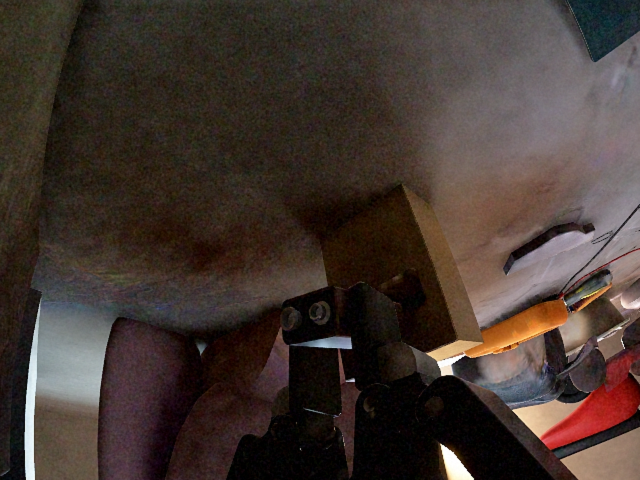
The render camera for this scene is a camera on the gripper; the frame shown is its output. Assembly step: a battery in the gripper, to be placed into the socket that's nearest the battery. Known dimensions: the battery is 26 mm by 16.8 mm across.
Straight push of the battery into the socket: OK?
No. Tilt the battery's tail end 4 degrees further from the camera, pivoting on its leading end. Roll it 9 degrees anticlockwise, as seen from its tail end. Shift the battery 14.4 mm toward the top of the picture and 3.4 mm nearer to the camera. Then guide it straight in.

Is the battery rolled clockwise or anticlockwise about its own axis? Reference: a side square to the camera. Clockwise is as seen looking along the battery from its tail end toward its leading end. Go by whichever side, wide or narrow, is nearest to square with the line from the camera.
Anticlockwise

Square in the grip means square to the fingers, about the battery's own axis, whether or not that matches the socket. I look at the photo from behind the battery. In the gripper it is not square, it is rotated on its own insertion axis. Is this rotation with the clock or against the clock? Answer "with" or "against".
with
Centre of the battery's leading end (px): (379, 326)
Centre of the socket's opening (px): (395, 297)
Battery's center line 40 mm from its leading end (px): (316, 318)
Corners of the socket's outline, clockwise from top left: (367, 291), (415, 265), (427, 303), (376, 327)
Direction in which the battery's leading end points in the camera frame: [0.67, 0.28, 0.69]
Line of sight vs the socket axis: 35 degrees
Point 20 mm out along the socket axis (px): (367, 288)
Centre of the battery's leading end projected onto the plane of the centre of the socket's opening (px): (382, 327)
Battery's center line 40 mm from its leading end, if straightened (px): (312, 315)
